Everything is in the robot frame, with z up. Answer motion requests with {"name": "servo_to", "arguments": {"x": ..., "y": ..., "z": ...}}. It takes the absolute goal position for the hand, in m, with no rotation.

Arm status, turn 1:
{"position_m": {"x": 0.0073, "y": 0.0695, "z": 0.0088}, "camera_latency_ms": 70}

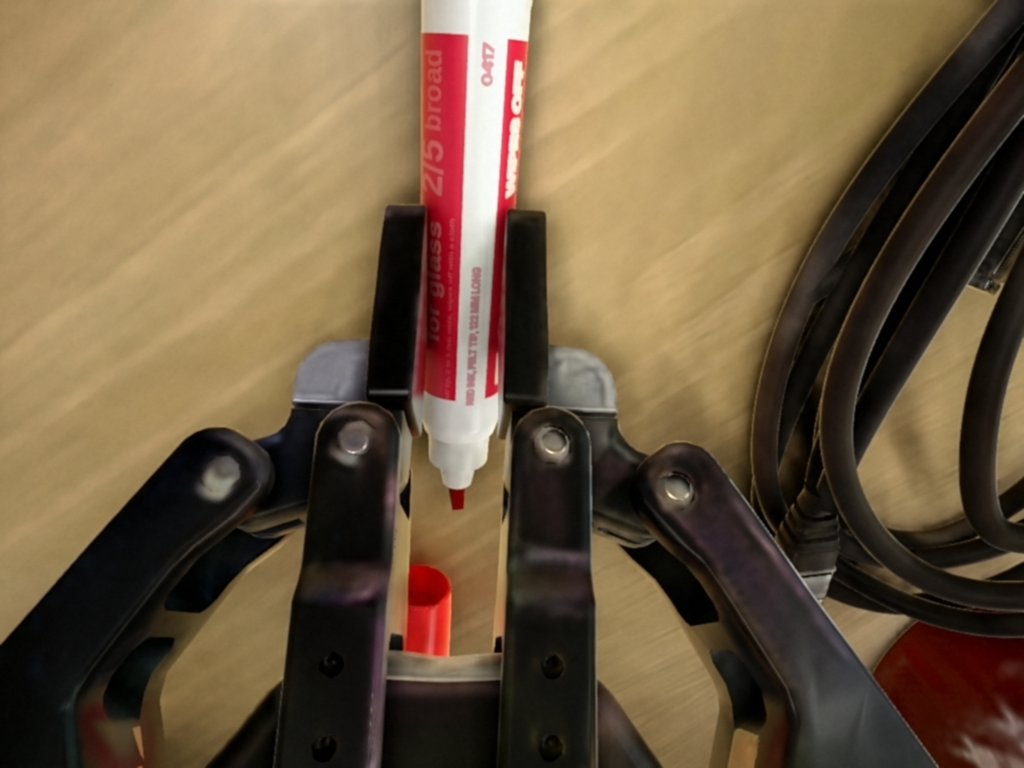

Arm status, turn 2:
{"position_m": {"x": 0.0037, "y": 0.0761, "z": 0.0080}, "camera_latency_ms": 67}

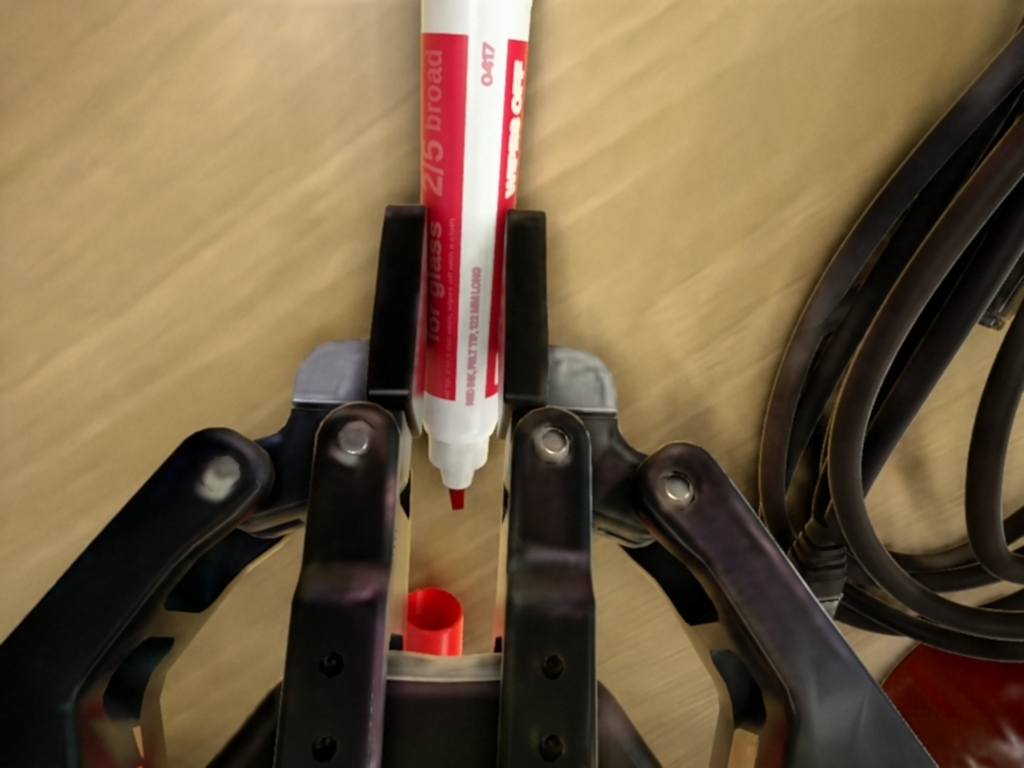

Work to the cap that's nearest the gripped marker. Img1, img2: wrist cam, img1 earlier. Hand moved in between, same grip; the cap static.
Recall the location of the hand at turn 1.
{"x": 0.0073, "y": 0.0695, "z": 0.0088}
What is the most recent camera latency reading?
67 ms
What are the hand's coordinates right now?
{"x": 0.0037, "y": 0.0761, "z": 0.0080}
